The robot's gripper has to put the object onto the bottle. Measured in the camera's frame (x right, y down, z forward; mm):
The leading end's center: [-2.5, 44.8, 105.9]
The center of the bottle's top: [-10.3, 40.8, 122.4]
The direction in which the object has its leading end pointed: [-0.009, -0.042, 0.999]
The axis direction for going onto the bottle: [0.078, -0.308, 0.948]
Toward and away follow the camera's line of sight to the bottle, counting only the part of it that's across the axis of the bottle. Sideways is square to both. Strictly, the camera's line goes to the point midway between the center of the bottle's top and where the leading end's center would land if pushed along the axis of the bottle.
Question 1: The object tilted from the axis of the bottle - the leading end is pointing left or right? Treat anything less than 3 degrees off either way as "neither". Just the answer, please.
neither

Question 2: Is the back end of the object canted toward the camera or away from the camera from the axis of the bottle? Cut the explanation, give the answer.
Toward

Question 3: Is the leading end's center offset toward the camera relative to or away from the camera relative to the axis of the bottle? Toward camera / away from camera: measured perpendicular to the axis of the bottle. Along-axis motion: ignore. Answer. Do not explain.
Toward

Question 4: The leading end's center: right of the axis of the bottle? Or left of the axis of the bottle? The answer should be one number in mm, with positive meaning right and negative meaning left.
+8.8
